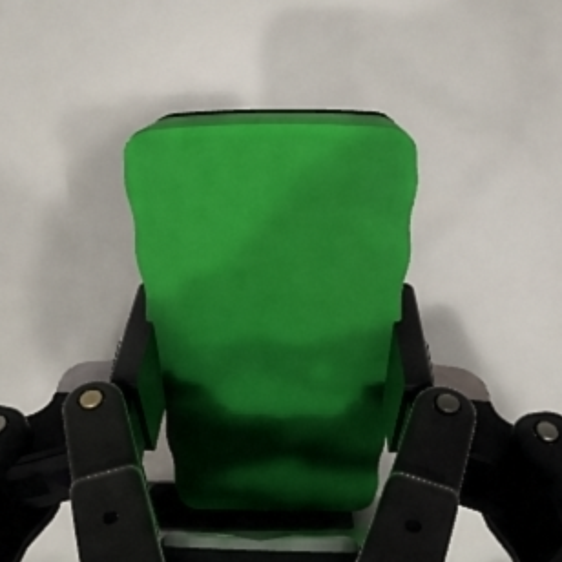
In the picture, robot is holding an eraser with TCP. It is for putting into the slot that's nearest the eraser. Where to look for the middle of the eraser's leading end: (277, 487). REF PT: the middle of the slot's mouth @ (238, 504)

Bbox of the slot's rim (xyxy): [135, 481, 338, 528]
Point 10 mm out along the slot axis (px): (236, 475)
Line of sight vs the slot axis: 54 degrees
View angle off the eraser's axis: 45 degrees
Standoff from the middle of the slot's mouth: 3.2 mm
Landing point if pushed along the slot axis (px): (277, 496)
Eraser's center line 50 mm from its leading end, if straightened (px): (274, 323)
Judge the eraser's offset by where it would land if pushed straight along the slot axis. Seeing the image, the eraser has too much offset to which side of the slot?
The right
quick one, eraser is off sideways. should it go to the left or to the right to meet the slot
to the left
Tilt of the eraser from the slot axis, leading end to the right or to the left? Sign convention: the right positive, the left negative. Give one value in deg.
0
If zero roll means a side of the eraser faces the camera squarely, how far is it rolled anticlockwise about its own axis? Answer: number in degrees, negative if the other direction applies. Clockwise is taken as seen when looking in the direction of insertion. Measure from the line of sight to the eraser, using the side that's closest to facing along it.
-2
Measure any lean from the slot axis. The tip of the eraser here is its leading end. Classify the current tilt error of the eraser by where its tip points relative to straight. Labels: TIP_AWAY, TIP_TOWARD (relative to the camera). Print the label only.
TIP_AWAY
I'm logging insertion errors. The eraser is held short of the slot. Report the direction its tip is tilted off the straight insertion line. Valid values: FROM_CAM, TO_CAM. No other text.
FROM_CAM
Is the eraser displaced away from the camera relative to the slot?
Yes
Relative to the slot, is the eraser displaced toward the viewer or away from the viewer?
Away from the viewer
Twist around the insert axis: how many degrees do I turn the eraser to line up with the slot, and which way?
2°, counterclockwise
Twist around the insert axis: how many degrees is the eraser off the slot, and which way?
2°, clockwise
